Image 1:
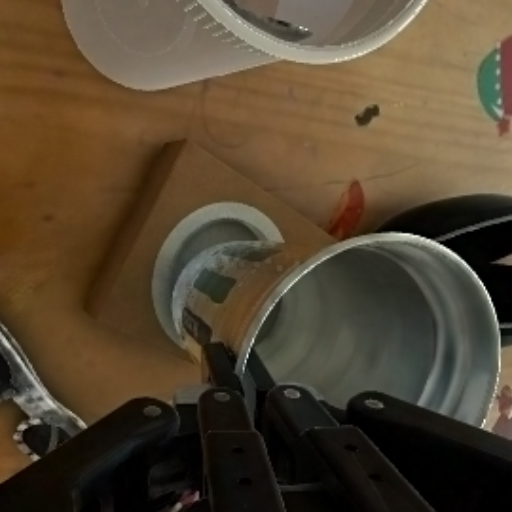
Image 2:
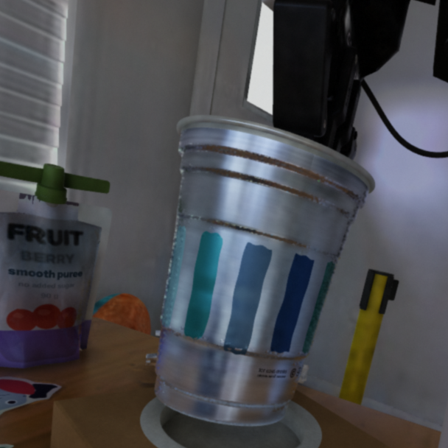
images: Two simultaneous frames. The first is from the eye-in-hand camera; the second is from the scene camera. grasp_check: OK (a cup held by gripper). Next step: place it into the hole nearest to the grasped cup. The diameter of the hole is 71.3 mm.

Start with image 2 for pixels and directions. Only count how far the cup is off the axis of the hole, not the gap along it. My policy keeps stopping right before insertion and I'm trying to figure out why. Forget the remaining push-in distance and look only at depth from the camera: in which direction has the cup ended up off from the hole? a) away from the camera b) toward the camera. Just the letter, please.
a
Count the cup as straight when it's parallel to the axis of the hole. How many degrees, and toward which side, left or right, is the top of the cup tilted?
4 degrees, right
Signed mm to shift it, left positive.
-8.3 mm
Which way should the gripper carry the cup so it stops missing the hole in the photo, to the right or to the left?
It should carry it to the right.
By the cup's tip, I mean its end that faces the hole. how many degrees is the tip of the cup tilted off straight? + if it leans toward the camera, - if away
+8°
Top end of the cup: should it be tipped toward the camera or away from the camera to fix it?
toward
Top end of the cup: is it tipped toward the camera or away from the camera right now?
away
